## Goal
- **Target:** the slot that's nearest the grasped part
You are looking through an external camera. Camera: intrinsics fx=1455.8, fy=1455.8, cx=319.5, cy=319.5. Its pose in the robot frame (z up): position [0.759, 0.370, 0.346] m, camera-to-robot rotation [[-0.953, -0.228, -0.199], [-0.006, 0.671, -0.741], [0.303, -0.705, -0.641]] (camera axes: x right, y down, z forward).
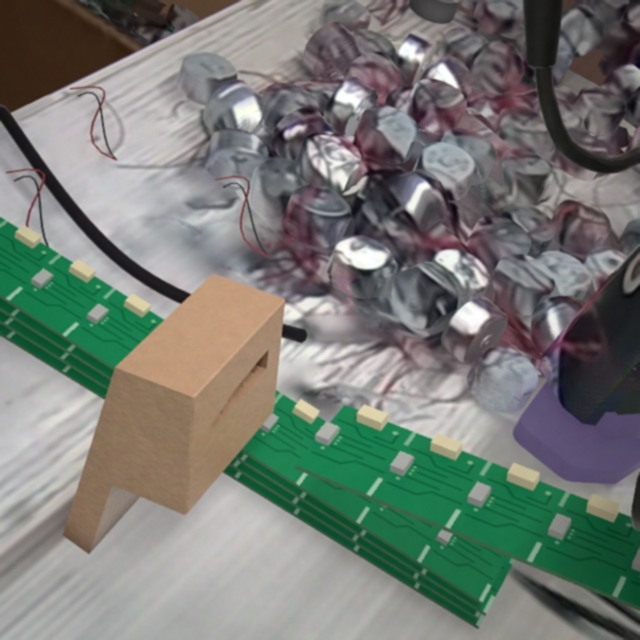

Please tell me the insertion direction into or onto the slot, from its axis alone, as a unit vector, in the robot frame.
[0.87, -0.43, -0.24]
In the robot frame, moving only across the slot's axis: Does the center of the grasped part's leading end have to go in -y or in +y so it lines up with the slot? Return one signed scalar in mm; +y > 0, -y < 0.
-3.7
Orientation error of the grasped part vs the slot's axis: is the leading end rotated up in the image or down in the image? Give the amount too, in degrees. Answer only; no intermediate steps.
up, 0.6°
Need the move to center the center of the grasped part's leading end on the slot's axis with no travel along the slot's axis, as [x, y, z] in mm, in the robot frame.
[-1.6, -3.7, 0.8]
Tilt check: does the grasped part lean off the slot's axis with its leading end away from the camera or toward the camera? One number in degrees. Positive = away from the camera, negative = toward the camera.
1.6
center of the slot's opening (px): (240, 389)
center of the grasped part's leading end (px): (320, 432)
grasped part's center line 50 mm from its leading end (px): (488, 499)
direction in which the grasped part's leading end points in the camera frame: [-0.89, -0.32, 0.33]
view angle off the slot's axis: 70.6°
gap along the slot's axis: 27.0 mm
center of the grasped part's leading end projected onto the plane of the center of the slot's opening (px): (233, 399)
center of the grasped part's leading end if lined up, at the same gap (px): (326, 422)
